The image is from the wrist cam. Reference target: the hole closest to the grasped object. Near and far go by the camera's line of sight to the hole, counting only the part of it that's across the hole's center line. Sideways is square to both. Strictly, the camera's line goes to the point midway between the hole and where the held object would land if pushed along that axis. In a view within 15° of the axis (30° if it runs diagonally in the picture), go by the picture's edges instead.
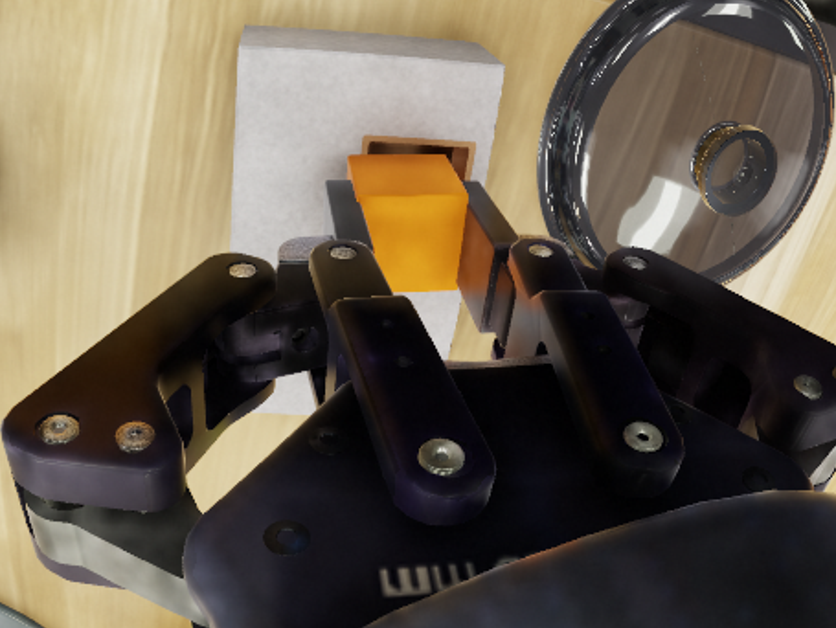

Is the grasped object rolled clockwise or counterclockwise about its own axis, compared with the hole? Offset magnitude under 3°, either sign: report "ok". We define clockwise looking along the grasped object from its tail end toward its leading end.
counterclockwise

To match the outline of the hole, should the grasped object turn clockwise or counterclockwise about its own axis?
clockwise

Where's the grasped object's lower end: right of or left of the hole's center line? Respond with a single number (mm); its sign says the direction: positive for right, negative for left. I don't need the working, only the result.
-5.4

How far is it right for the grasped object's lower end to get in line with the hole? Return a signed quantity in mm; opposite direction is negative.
5.4
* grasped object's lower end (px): (394, 199)
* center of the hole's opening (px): (413, 192)
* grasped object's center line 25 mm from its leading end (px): (409, 244)
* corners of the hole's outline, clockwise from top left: (368, 141), (469, 147), (453, 239), (357, 235)
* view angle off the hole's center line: 27°
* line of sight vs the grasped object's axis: 27°
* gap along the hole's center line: 1.2 mm
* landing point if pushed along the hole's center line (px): (393, 197)
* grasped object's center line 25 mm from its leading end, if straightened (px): (409, 244)
